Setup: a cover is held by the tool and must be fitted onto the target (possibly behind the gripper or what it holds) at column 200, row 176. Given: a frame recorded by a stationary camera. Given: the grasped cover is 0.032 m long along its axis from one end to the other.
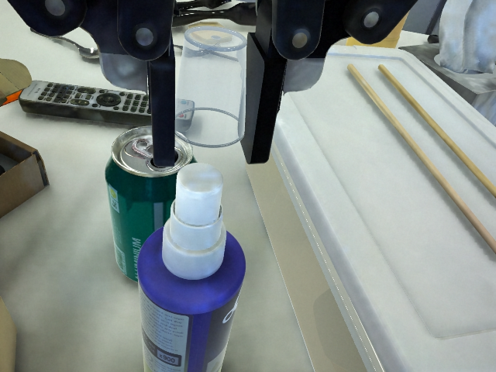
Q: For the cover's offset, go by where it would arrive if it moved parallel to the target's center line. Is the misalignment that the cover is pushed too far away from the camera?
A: Yes

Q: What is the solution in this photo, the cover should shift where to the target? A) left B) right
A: A

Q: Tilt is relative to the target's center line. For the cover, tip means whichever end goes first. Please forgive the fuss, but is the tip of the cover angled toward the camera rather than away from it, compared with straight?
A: Yes

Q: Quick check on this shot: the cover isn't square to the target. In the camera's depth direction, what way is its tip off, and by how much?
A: Toward the camera, 3°
